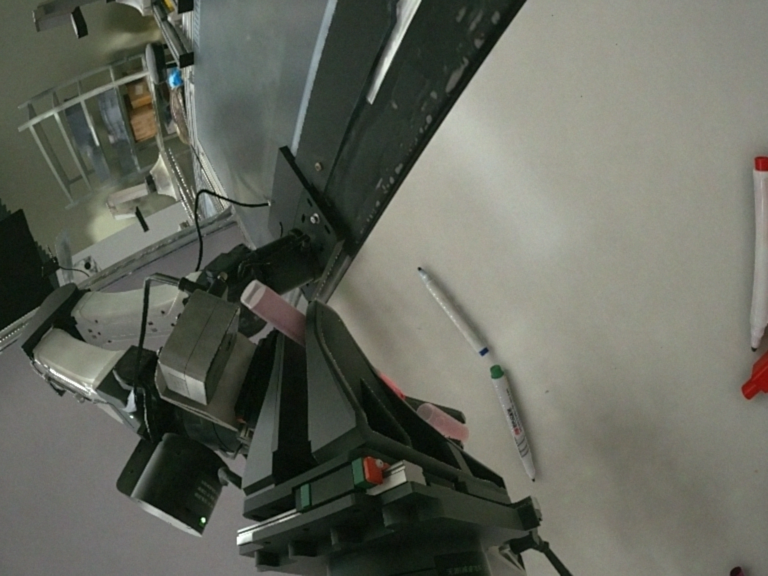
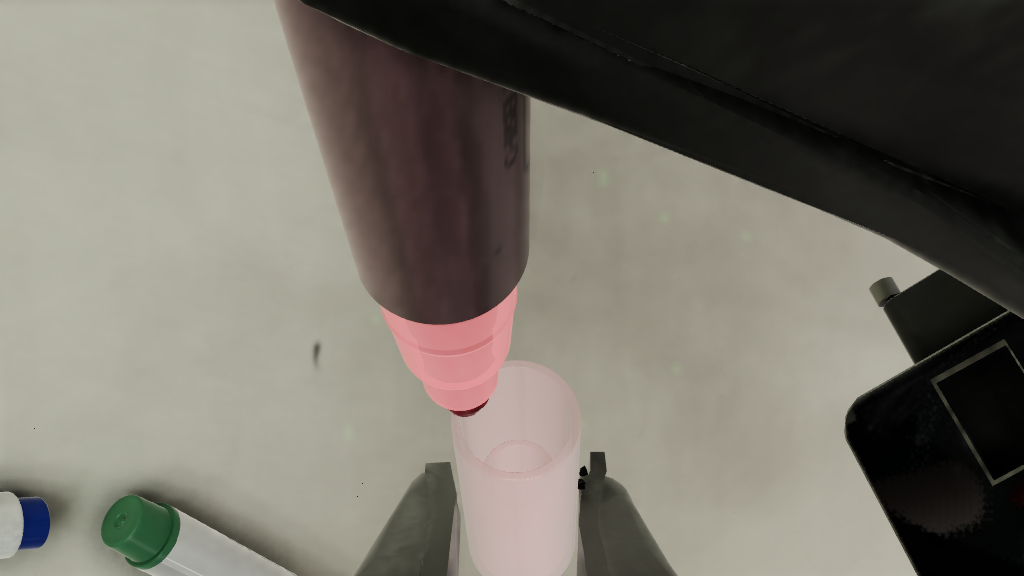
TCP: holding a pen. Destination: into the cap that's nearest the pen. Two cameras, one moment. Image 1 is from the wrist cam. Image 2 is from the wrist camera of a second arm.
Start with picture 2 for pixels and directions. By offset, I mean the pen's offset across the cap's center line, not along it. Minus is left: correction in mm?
4 mm
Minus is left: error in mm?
-4 mm
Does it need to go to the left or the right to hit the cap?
right
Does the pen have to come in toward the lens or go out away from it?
out
